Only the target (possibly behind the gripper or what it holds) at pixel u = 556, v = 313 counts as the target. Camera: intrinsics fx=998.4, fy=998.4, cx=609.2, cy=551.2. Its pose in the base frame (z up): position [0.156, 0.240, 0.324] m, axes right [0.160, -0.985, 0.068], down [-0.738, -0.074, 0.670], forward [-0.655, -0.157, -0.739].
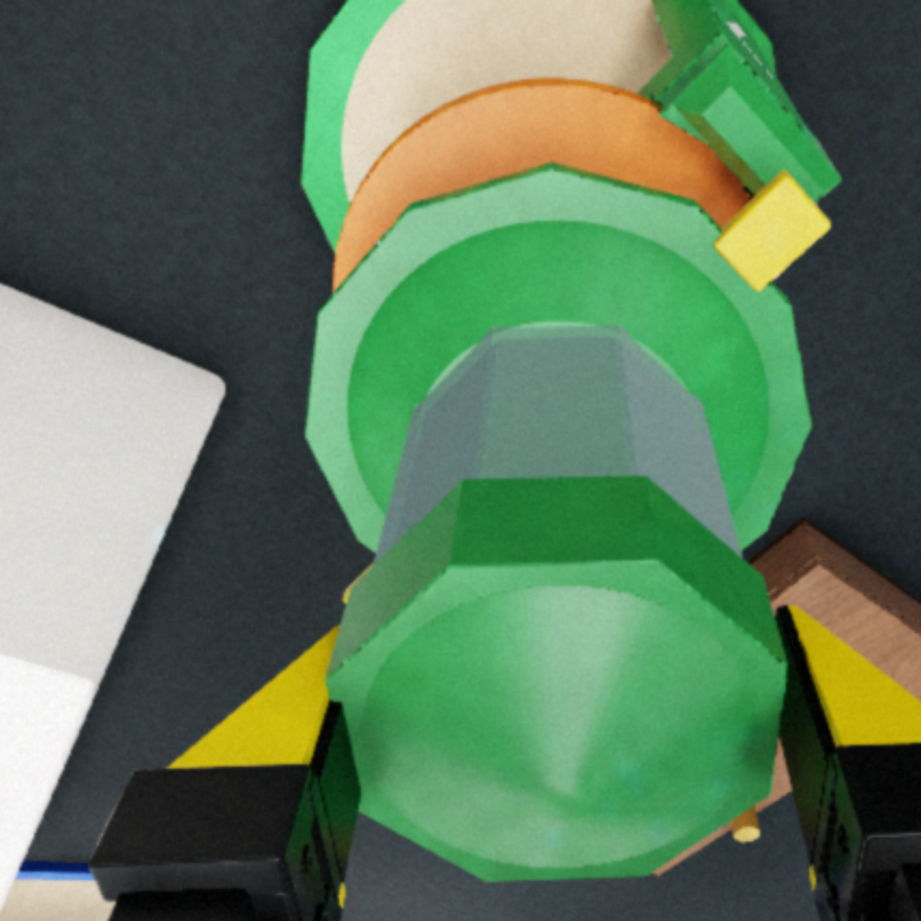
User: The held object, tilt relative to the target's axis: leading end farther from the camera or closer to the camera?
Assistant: farther
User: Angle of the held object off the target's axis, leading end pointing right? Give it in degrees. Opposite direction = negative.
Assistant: 1.4
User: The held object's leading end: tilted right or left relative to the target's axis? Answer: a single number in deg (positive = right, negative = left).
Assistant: 1.4
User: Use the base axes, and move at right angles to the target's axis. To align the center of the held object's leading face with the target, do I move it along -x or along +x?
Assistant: +x
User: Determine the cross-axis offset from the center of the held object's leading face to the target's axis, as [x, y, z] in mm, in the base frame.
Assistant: [1.4, -0.2, 0.0]
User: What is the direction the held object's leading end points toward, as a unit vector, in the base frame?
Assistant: [-0.12, -0.05, -0.99]
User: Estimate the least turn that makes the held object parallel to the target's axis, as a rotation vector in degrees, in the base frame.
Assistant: [3, -7, 0]
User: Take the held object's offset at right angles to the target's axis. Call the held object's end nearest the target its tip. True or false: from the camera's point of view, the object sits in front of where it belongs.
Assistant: False
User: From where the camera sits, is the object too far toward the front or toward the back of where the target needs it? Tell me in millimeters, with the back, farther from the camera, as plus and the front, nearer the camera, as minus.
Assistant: +1.3 mm
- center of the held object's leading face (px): [560, 420]
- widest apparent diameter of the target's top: 440 px
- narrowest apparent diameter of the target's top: 398 px
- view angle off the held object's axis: 27.6°
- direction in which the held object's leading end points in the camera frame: [-0.04, -0.57, 0.82]
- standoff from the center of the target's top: 45.4 mm
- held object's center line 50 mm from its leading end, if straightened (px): [568, 576]
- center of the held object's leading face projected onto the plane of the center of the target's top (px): [554, 318]
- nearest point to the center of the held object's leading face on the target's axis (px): [562, 415]
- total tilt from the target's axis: 7.3°
